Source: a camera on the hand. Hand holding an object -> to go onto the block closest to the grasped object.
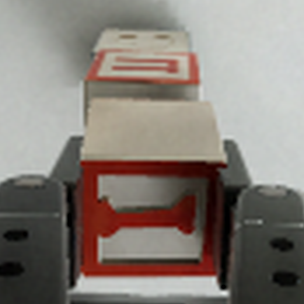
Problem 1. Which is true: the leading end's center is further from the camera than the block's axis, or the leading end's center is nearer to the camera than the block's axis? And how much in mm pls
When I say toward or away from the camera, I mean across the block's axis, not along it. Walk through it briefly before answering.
Leading end at (150, 152), block at (141, 135)
Gap along the axis ≈ 5.1 mm
Pushed straight on, it lands at (151, 144)
Its miss has a component of 7.4 px further from the camera
Scale that way ≈ 3.53 px/mm
Offset = 7.4 / 3.53 = 2.1 mm
Answer: further, 2.1 mm
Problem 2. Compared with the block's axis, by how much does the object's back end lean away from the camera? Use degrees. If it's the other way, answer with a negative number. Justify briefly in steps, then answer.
If it were straight, the object would be seen about 24° from end-on
It's seen about 29° from end-on
Its back end leans 29 - 24 = 5° further from the camera, so its leading end points nearer to the camera
Answer: +5
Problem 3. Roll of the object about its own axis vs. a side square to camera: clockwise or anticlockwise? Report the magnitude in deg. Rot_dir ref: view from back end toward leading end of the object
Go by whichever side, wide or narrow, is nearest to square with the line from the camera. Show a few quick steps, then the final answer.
Across its leading end, its midline runs from (90, 151) to (208, 153)
Square to the camera, that would run from (90, 154) to (209, 150)
So it's rolled about 3° clockwise
Answer: clockwise, 3°
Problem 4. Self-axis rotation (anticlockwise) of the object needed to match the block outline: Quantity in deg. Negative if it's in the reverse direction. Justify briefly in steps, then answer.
Across its leading end, its midline runs from (90, 151) to (208, 153)
Matched to the block, that would run from (90, 151) to (208, 152)
So it's rolled about 1° clockwise
Answer: +1
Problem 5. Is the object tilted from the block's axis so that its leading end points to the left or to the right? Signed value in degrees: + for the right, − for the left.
-4
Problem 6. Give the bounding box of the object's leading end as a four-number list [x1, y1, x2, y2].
[90, 97, 213, 202]
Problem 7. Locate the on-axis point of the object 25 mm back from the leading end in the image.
(151, 208)
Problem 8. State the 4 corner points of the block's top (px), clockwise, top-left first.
(82, 78), (202, 82), (196, 189), (83, 186)
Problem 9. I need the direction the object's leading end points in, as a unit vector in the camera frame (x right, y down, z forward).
[-0.08, -0.42, 0.90]
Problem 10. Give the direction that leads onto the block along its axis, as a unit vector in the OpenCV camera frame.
[-0.03, -0.33, 0.94]
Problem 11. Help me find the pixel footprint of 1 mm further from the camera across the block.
3.6
